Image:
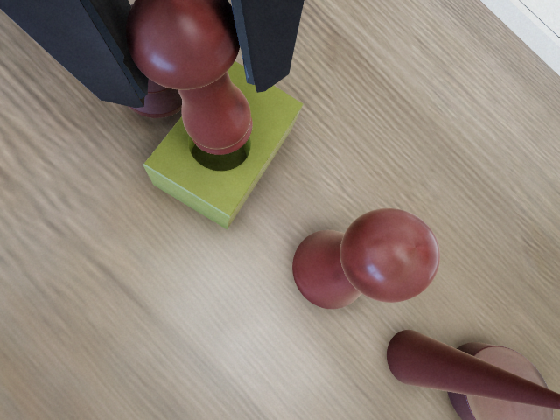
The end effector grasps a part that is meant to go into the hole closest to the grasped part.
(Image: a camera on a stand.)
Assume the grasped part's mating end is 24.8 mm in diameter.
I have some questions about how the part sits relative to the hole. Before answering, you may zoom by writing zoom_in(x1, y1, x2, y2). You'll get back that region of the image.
zoom_in(70, 0, 330, 260)
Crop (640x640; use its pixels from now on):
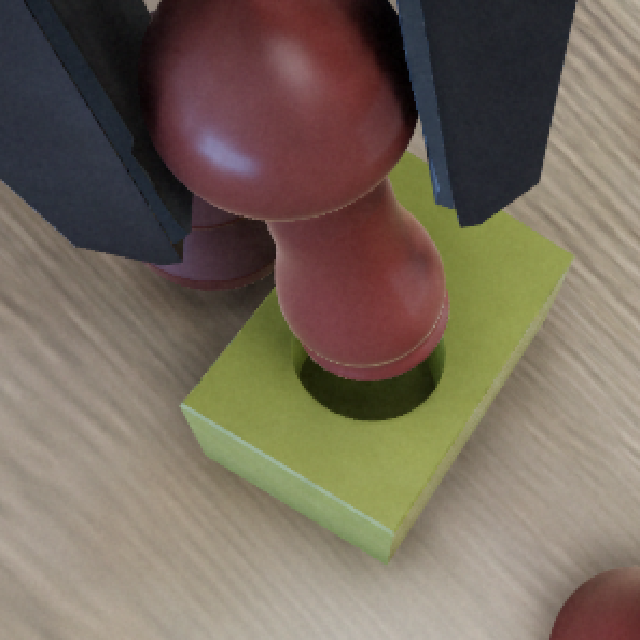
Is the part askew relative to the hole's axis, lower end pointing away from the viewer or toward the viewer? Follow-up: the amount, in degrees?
0.3 deg away
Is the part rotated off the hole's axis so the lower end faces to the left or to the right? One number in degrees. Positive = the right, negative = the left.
12.9
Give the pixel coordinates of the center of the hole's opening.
[369, 349]
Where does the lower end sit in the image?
[372, 311]
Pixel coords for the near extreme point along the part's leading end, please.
[369, 383]
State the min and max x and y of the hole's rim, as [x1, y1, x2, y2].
[291, 281, 445, 420]
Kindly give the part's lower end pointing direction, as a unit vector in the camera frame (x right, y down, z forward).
[0.03, 0.25, 0.97]
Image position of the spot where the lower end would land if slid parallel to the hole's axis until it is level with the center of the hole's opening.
[371, 349]
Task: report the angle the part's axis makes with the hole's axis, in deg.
12.9
